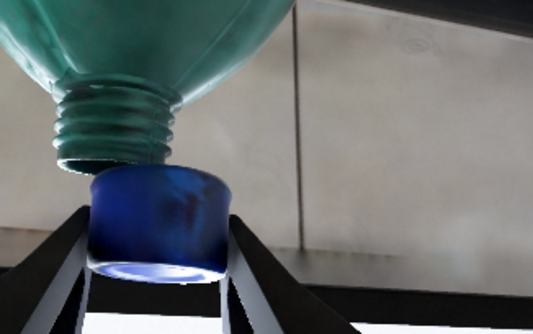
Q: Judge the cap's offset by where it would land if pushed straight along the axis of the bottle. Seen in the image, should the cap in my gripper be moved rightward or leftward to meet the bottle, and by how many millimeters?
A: Leftward, 13.0 mm

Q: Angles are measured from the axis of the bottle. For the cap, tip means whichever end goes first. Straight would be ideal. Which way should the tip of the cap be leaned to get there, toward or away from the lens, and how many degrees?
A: Toward the lens, 10°

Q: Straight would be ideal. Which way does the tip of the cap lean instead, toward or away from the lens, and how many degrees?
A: Away from the lens, 10°

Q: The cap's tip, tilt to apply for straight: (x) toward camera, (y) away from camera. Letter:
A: x
